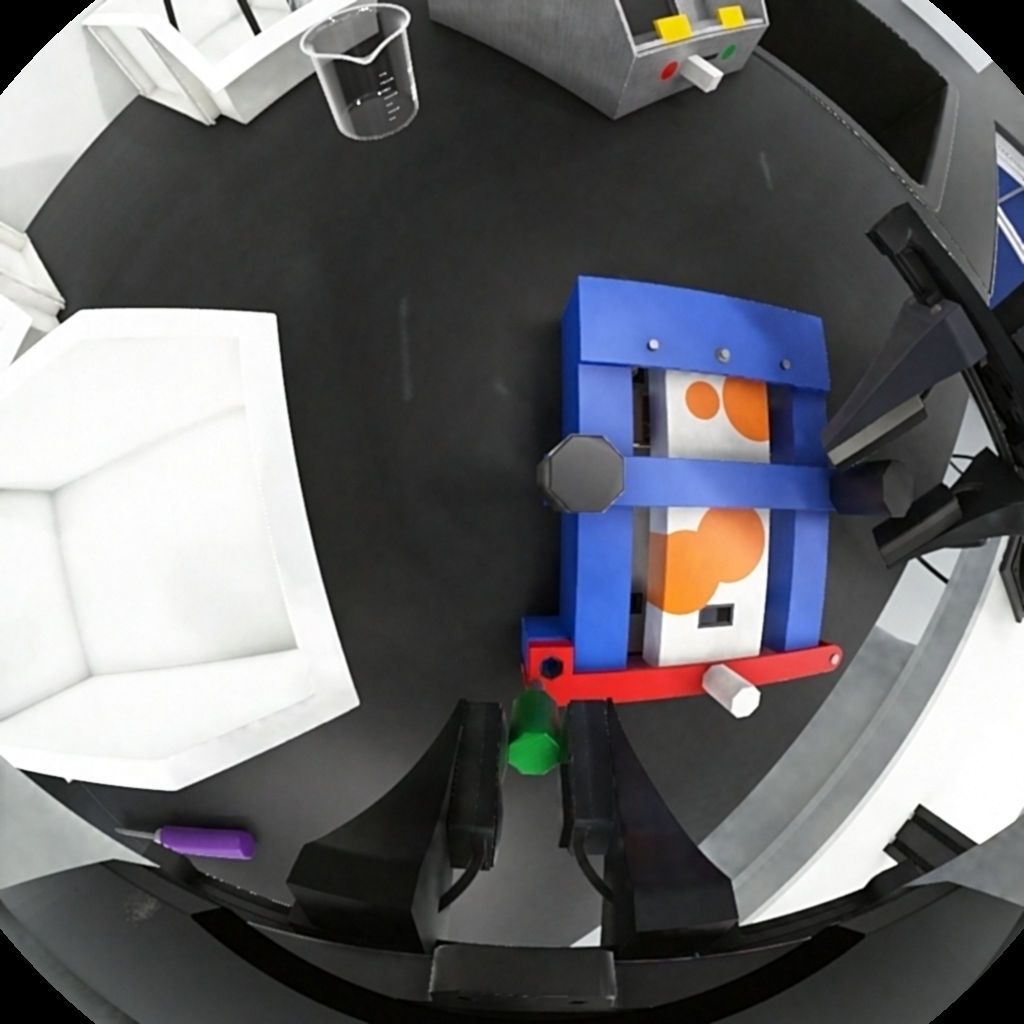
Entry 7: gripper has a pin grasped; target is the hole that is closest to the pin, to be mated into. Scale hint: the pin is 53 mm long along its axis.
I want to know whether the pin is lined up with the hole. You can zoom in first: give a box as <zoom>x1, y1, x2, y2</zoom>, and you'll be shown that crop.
<zoom>490, 620, 590, 720</zoom>
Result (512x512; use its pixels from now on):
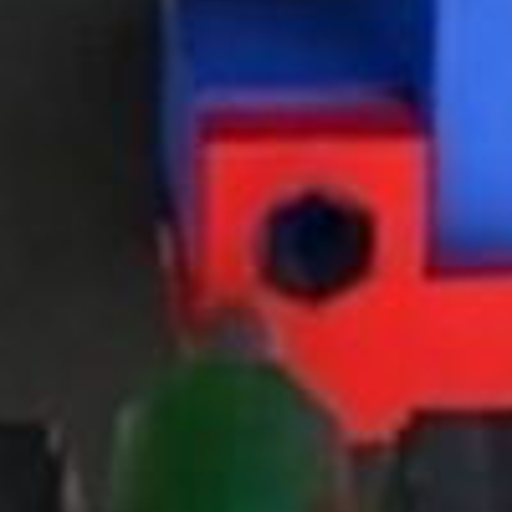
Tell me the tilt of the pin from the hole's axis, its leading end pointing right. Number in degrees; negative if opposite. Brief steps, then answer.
Leading end at [235, 312]
30 mm back along its center line: [229, 495]
If it were straight, that would be at [282, 495]
The difference has a component of 50.1 px left
At about 16.6 px/mm, that's 50.1 / 16.6 = 3.0 mm
Its tail end leans asin(3.0 / 30) = 6° that way, so its leading end points right
Final answer: 6
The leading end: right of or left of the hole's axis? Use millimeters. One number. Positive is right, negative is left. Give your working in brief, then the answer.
Leading end at [235, 312], hole at [314, 245]
Gap along the axis ≈ 0.6 mm
Pushed straight in, it lands at [234, 309]
Its miss has a component of 95.2 px left
Scale that way ≈ 13.83 px/mm
Offset = 95.2 / 13.83 = 6.9 mm
Final answer: -6.9
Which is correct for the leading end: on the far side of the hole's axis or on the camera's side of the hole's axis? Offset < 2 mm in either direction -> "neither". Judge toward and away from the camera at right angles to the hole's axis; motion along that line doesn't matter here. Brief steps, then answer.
Leading end at [235, 312], hole at [314, 245]
Gap along the axis ≈ 0.6 mm
Pushed straight in, it lands at [234, 309]
Its miss has a component of 38.3 px away from the camera
Scale that way ≈ 12.5 px/mm
Offset = 38.3 / 12.5 = 3.1 mm
Final answer: far side
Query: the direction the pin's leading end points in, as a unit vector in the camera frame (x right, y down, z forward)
[0.06, -0.02, 1.00]
